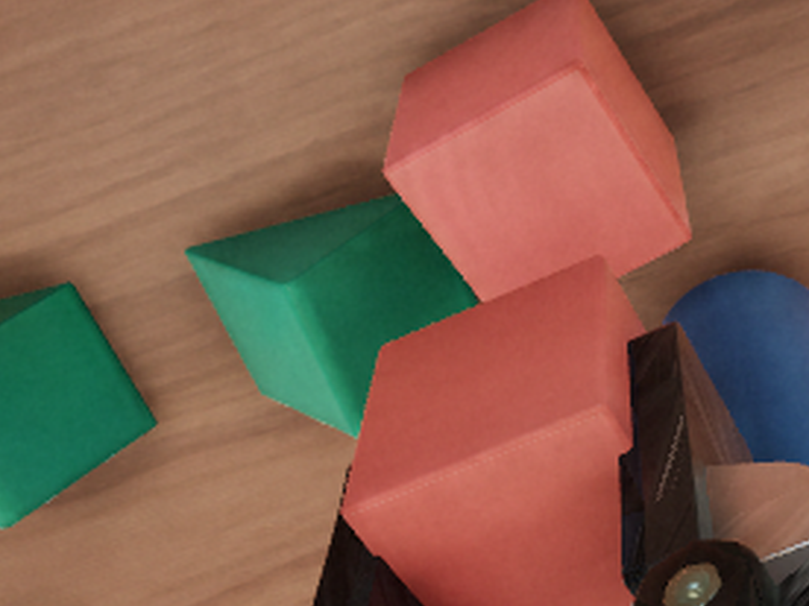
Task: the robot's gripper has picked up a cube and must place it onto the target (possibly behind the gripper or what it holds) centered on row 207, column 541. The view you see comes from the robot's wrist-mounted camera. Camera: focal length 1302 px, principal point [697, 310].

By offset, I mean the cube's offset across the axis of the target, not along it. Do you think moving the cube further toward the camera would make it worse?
No

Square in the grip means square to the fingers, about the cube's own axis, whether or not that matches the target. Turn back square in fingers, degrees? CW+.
-2°

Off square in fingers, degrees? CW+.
+2°

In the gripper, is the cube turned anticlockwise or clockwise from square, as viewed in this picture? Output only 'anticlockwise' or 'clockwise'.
clockwise

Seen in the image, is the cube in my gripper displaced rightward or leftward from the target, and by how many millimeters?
Rightward, 0.7 mm

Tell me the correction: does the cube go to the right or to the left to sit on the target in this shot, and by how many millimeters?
To the left, 0.7 millimeters

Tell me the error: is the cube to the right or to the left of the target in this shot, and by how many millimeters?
To the right, 0.7 millimeters

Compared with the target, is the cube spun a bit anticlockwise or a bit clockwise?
clockwise
